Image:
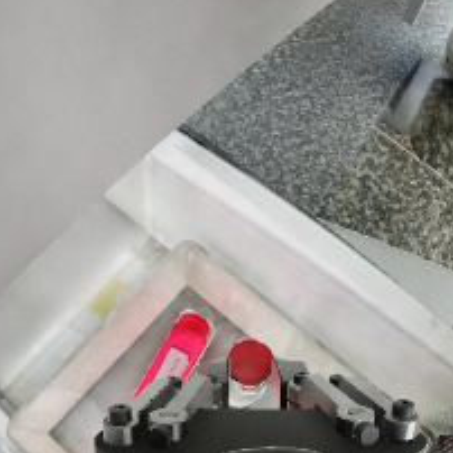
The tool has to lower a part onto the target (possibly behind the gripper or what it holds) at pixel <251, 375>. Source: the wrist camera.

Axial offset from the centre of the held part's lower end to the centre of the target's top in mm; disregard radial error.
Hard to tell when looking along the axis: roughly 0 to 14 mm. A side view would help.
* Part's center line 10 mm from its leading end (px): (249, 362)
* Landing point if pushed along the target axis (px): (248, 365)
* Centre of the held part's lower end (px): (249, 364)
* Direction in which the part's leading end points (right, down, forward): [0.09, 0.33, 0.94]
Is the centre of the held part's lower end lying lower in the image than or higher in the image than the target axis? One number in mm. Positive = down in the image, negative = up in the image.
-5.2
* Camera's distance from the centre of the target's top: 23.8 cm
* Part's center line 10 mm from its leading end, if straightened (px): (252, 361)
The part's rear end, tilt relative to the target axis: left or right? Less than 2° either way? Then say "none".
Left
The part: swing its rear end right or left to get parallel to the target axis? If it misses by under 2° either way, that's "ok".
Right
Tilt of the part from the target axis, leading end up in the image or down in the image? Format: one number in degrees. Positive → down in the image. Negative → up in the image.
-3.1
